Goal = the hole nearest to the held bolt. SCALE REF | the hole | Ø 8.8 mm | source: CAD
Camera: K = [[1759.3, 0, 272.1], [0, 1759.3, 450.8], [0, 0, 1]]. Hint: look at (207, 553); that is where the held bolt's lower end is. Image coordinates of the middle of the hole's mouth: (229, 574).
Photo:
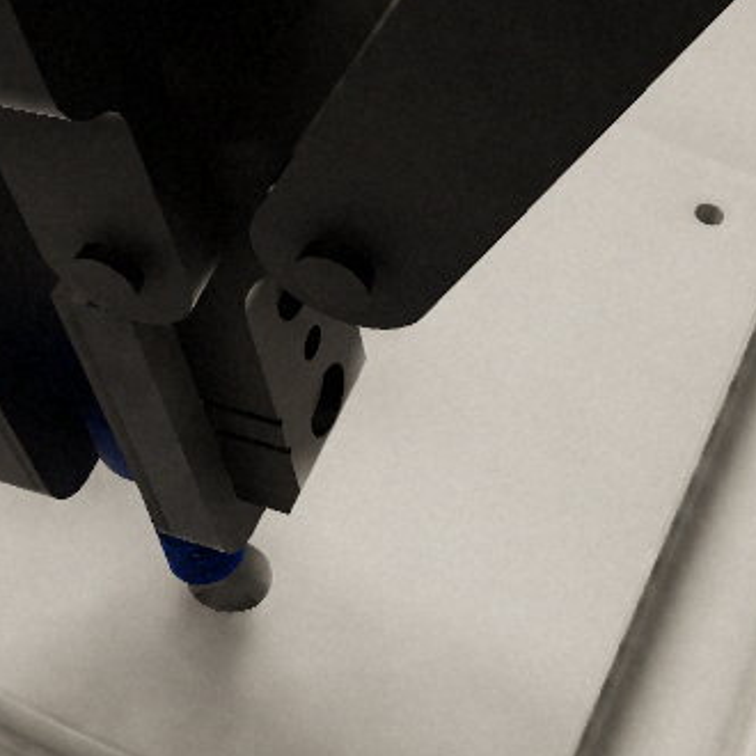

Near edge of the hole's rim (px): (225, 611)
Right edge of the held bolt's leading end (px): (246, 552)
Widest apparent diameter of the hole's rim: 85 px
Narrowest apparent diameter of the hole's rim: 72 px
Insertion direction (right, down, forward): [-0.09, 0.59, 0.80]
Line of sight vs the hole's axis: 32°
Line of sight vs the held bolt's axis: 37°
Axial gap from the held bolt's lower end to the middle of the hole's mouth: 4.9 mm
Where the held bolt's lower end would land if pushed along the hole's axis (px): (204, 579)

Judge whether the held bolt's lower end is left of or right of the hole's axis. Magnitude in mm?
Left, 2.5 mm

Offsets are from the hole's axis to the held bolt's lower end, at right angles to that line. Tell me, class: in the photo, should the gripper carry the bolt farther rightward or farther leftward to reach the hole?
It should carry it farther rightward.

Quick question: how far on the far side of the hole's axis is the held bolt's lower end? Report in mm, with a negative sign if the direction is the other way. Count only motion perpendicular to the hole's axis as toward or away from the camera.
-0.9

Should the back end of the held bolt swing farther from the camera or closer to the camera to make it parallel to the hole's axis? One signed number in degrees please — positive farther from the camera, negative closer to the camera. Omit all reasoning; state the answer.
-1

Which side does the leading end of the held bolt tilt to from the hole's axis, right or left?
Right
